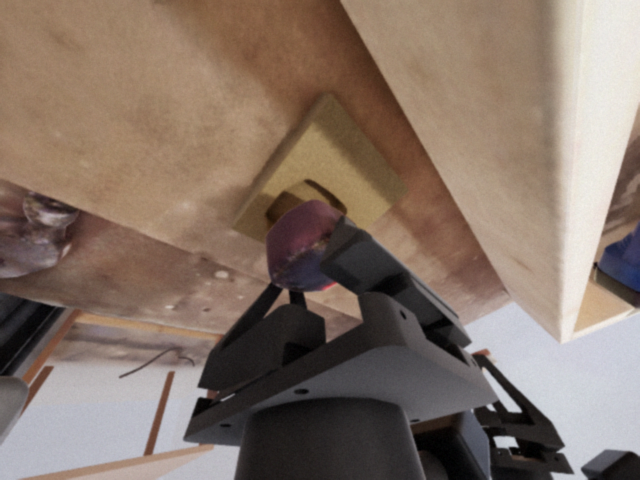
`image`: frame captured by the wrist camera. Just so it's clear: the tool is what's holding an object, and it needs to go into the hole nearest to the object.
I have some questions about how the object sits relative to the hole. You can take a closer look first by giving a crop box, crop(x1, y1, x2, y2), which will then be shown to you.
crop(230, 120, 400, 290)
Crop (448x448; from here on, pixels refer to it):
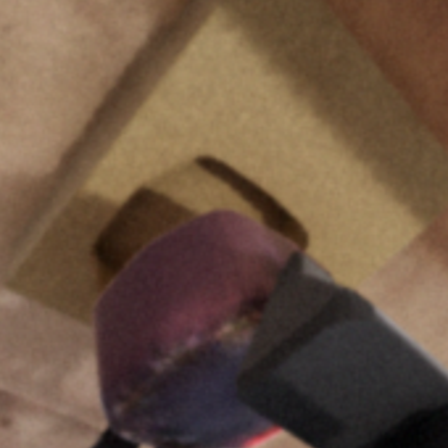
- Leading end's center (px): [215, 299]
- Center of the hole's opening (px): [204, 258]
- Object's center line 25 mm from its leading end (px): [236, 363]
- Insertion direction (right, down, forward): [-0.22, -0.65, 0.73]
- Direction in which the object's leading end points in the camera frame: [-0.26, -0.73, 0.63]
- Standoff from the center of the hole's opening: 22.6 mm
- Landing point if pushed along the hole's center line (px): [202, 257]

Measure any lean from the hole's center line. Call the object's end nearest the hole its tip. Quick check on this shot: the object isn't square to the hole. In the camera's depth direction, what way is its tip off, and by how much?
Toward the camera, 8°

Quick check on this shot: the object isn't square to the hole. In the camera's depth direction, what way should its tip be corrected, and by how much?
Away from the camera, 8°
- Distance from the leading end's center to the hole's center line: 0.6 mm
